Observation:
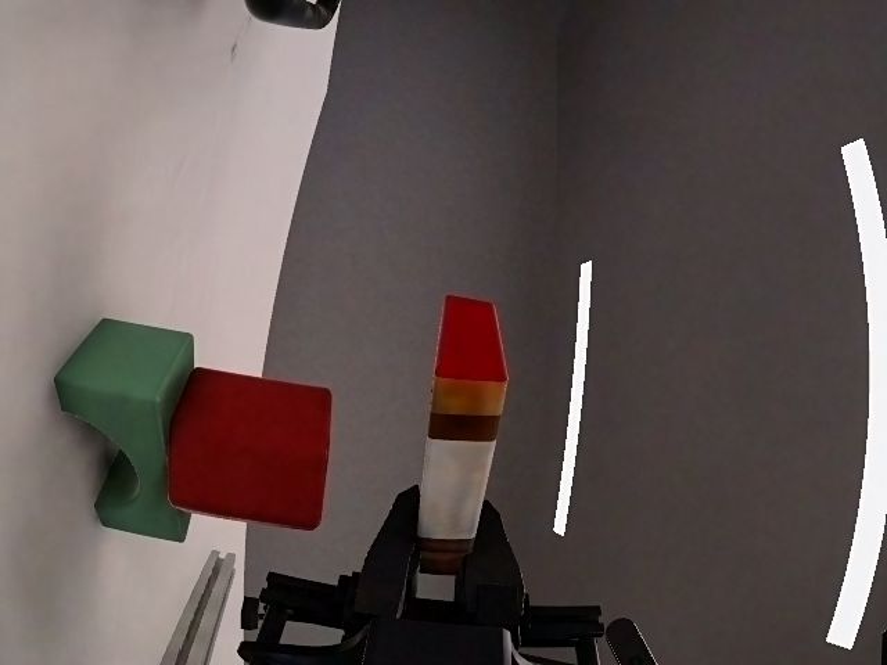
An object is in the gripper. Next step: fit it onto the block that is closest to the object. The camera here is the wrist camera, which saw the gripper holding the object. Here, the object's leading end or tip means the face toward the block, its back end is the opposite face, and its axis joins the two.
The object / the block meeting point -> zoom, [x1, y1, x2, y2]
[230, 190, 650, 610]
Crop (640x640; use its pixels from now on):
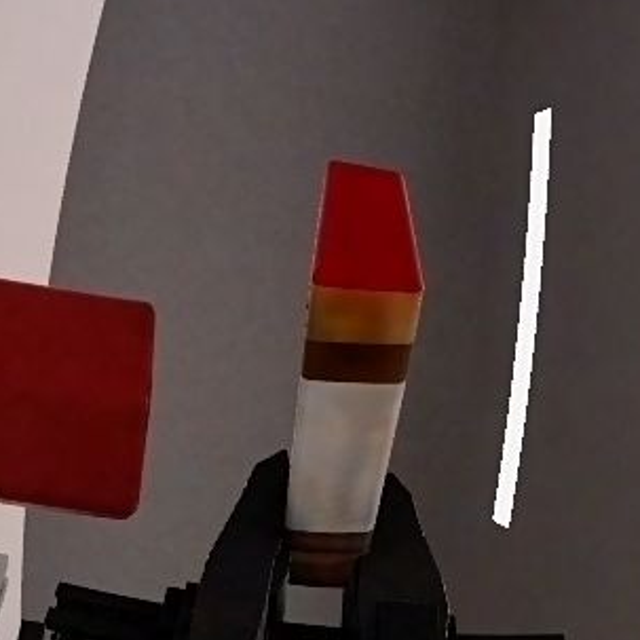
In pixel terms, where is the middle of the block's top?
[142, 412]
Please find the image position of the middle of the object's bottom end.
[300, 376]
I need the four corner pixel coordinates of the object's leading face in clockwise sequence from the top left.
[325, 153], [295, 431], [276, 587], [309, 273]
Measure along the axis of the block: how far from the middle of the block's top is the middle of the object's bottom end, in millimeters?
30 mm
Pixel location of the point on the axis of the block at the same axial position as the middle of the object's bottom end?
[294, 428]
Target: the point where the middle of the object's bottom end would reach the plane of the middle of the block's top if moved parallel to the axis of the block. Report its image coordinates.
[148, 358]
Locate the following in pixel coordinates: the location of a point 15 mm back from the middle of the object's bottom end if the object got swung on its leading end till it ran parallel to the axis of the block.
[370, 383]
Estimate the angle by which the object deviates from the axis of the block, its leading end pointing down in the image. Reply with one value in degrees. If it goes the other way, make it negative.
-1
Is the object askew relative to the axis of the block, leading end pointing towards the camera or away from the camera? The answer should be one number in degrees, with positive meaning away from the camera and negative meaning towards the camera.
+16
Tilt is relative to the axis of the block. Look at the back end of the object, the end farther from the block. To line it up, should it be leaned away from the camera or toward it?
Away
